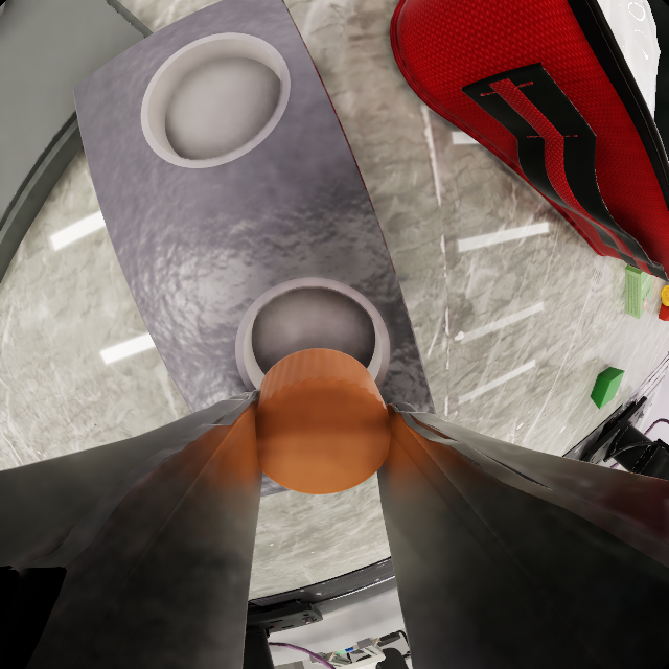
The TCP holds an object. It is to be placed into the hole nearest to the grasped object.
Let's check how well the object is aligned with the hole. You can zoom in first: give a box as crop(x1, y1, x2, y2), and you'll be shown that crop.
crop(150, 250, 500, 600)
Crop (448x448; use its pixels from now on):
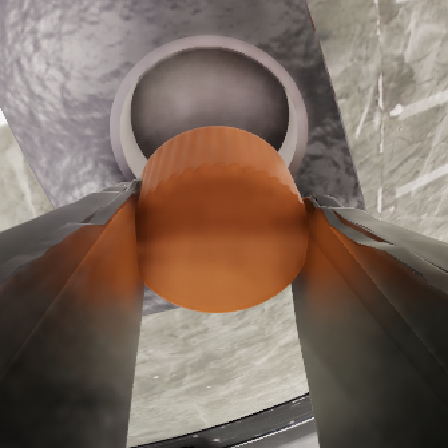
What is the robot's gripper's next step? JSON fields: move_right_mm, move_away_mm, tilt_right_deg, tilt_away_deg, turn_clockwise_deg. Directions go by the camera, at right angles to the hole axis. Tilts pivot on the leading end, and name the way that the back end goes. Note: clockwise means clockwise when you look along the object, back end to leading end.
{"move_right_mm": -1.7, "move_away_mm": -11.5, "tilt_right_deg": -3, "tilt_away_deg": 1, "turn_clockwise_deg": 0}
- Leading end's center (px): [215, 200]
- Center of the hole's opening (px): [208, 136]
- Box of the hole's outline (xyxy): [120, 46, 297, 212]
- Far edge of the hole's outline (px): [206, 212]
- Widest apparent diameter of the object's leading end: 155 px
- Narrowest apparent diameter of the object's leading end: 135 px
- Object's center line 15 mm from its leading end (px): [220, 249]
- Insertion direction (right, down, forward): [-0.04, -0.30, 0.95]
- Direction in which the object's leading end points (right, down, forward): [-0.10, -0.29, 0.95]
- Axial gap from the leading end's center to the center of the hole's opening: 2.0 mm
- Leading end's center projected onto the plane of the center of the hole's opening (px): [215, 194]
